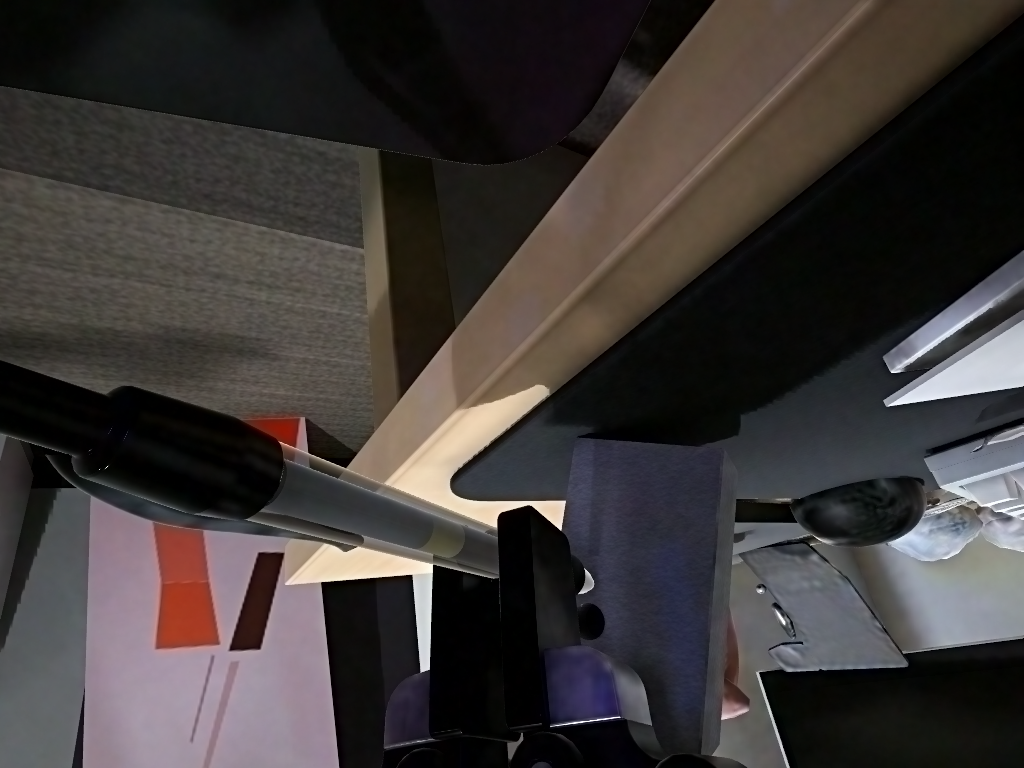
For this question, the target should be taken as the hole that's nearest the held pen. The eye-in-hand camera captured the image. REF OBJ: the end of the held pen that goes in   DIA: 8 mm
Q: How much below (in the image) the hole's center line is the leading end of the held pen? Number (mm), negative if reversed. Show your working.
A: Leading end at (588, 583), hole at (588, 621)
Gap along the axis ≈ 1.8 mm
Pushed straight in, it lands at (590, 583)
Its miss has a component of 37.7 px toward the top of the picture
Scale that way ≈ 3.75 px/mm
Offset = 37.7 / 3.75 = 10.1 mm
=> -10.1

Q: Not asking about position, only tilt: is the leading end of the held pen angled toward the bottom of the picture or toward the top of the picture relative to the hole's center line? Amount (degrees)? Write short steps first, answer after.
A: Leading end at (588, 583)
50 mm back along its center line: (508, 558)
If it were straight, that would be at (507, 576)
The difference has a component of 18.3 px toward the top of the picture
At about 4.94 px/mm, that's 18.3 / 4.94 = 3.7 mm
Its tail end leans asin(3.7 / 50) = 4° that way, so its leading end points toward the bottom of the picture
=> Down, 4 degrees
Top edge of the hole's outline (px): (587, 602)
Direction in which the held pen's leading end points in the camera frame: [0.45, 0.40, 0.80]
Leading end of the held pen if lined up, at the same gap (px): (586, 621)
